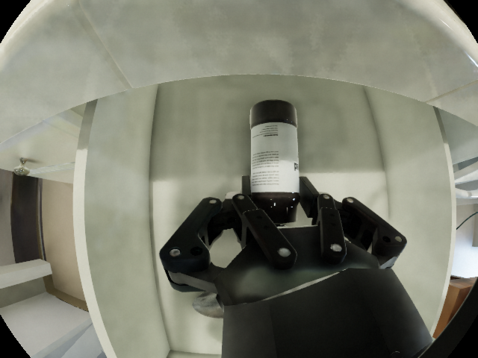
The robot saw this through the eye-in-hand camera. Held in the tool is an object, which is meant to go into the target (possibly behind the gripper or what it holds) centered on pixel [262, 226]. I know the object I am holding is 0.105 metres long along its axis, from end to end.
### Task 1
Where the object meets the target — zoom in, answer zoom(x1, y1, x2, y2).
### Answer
zoom(180, 100, 340, 260)
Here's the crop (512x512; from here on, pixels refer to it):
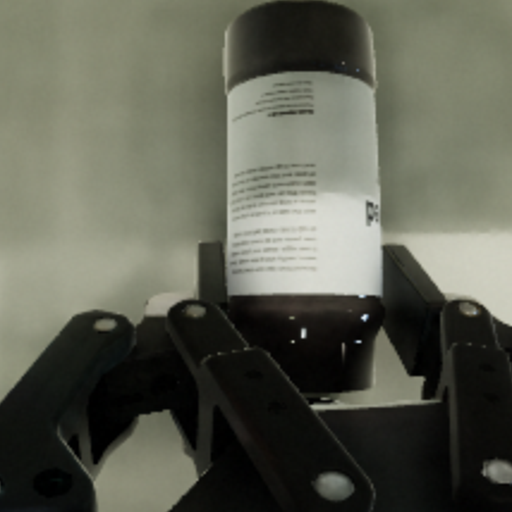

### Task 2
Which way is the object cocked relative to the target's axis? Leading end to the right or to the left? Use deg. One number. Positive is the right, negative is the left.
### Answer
-1

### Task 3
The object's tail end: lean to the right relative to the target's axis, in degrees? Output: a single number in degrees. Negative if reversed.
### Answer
+1

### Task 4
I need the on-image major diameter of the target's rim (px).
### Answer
147 px

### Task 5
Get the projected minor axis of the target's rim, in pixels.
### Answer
17 px

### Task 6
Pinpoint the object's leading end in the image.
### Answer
(303, 385)

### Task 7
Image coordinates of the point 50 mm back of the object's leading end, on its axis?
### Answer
(303, 206)

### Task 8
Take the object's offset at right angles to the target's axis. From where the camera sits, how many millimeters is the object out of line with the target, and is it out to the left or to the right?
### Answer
11 mm, to the right

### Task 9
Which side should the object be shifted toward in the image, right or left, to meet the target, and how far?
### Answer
Left, 11 mm

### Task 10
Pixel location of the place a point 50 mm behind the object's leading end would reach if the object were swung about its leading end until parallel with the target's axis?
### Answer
(301, 207)

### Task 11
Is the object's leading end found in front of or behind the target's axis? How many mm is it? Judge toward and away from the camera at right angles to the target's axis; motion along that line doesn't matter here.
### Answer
Can't tell exactly from this view: somewhere between 1 mm in front and 23 mm behind. I'd look again from closer, or from another side.

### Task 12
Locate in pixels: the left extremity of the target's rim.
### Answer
(190, 402)

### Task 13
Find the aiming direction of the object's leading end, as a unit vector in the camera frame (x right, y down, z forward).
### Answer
[-0.02, 0.99, -0.12]

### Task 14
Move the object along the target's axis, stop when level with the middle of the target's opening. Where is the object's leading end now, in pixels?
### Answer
(302, 402)

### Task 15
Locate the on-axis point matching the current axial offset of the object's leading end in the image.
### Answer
(264, 386)

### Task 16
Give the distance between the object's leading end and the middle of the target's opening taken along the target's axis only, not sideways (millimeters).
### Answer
5 mm
